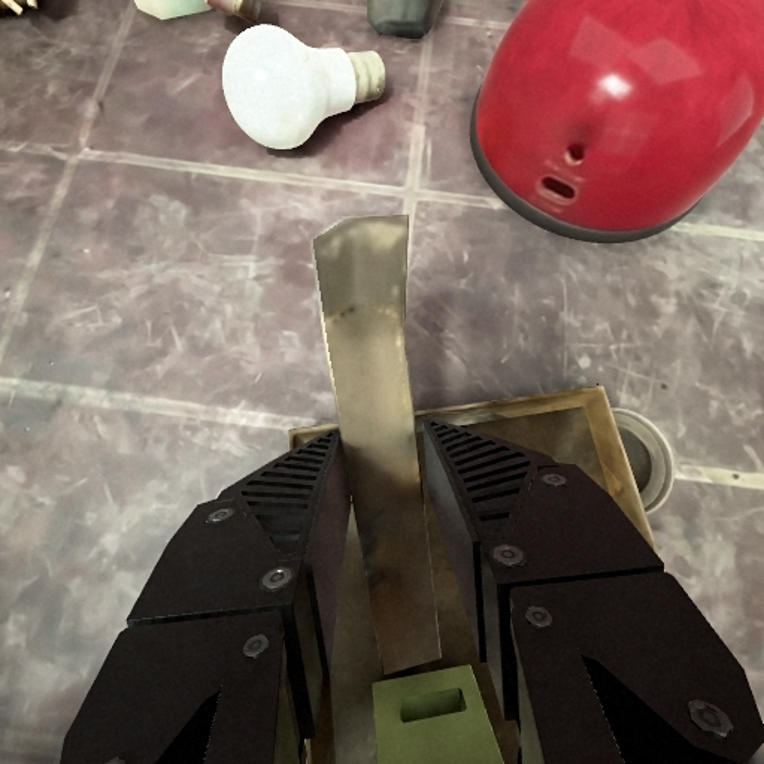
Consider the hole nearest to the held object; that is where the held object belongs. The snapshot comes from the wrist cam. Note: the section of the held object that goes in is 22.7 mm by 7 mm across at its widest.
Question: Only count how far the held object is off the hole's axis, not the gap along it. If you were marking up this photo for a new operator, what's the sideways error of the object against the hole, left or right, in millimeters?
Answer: Left, 5 mm
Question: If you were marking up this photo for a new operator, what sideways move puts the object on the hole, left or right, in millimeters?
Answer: Right, 5 mm
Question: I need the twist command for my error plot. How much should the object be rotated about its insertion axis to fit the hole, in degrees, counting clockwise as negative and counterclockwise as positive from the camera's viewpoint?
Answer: -4°
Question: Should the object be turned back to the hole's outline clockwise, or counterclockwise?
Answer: clockwise
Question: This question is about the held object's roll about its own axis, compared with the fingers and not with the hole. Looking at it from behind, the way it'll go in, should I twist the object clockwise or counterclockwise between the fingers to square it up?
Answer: clockwise
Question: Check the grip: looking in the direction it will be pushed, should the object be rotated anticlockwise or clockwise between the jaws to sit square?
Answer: It should be rotated clockwise between the jaws.
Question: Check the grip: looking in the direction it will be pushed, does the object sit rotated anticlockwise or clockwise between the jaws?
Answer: It sits rotated anticlockwise between the jaws.
